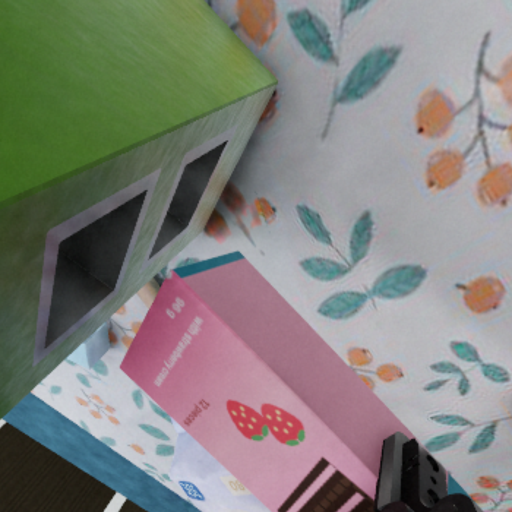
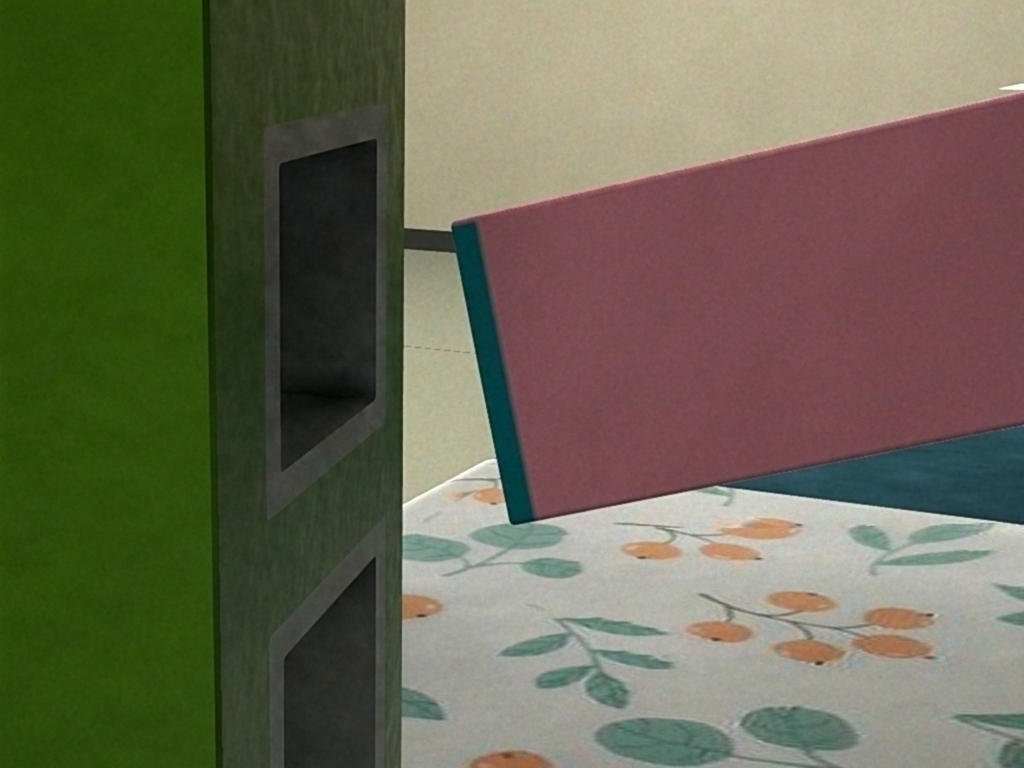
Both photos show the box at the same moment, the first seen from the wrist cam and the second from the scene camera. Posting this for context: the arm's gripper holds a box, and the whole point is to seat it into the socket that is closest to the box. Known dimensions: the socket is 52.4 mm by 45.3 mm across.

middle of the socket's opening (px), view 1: (94,272)
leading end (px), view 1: (177,307)
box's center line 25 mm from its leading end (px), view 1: (223,353)
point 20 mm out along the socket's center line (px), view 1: (144,308)
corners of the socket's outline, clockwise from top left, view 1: (59,242), (148,188), (114,290), (43,350)
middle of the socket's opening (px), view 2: (332,293)
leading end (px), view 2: (509,366)
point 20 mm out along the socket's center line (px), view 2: (456,299)
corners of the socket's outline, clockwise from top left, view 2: (278,161), (376,138), (376,399), (280,473)
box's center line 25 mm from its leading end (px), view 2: (665,333)
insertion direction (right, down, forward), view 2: [-0.98, -0.06, 0.18]
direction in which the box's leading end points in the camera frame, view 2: [-0.96, 0.20, 0.19]
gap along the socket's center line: 28.5 mm
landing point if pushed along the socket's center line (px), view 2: (334,356)
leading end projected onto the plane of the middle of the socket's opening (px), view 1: (111,257)
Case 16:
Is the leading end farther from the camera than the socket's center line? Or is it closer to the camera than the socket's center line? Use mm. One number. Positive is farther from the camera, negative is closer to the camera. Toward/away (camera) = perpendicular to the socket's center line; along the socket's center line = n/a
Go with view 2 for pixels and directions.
2.8
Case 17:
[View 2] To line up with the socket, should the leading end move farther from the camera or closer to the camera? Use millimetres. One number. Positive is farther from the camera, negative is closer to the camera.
-2.8
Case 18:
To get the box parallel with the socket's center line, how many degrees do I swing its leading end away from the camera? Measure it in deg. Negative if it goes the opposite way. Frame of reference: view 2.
-0.5
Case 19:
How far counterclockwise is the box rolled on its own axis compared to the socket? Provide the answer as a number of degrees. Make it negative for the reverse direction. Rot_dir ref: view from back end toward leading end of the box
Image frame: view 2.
-8.4
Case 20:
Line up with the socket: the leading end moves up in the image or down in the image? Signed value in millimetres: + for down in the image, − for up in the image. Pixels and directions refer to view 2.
-10.0
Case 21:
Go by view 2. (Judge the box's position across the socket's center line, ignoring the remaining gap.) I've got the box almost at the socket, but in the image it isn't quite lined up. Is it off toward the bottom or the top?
bottom
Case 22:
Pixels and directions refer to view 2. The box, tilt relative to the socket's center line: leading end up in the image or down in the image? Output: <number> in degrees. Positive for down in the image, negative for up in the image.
14.8
